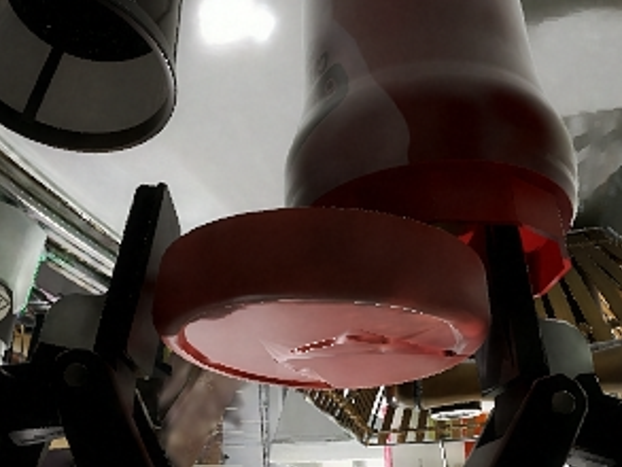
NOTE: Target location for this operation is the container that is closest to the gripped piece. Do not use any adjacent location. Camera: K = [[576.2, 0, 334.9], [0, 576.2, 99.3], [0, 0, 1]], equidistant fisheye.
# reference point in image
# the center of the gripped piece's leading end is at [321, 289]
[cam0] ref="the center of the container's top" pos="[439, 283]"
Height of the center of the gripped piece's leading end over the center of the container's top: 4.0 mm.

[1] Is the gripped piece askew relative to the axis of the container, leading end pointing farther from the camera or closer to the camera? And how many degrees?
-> 1° farther
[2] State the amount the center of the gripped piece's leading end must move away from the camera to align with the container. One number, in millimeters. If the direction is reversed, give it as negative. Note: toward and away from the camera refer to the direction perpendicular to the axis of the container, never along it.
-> 8.9
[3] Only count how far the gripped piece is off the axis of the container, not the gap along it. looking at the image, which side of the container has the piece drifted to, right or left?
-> left
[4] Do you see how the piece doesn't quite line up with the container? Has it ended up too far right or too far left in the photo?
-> It's ended up too far left.
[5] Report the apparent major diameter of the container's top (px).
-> 266
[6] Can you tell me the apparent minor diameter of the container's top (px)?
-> 104
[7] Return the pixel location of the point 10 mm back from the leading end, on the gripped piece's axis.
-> [320, 335]
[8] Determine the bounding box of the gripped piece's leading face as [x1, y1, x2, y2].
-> [160, 205, 484, 340]
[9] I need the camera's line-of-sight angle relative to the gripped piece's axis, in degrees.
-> 67
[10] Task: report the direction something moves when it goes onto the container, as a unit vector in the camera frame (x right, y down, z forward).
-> [0.01, -0.75, 0.66]
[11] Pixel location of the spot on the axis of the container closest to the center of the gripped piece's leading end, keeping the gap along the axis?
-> [440, 300]
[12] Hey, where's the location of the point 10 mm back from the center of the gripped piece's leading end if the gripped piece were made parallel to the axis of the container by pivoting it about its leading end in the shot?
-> [320, 336]
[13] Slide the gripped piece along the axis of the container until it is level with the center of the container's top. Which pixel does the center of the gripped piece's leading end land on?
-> [322, 271]
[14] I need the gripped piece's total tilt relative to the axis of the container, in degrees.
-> 1
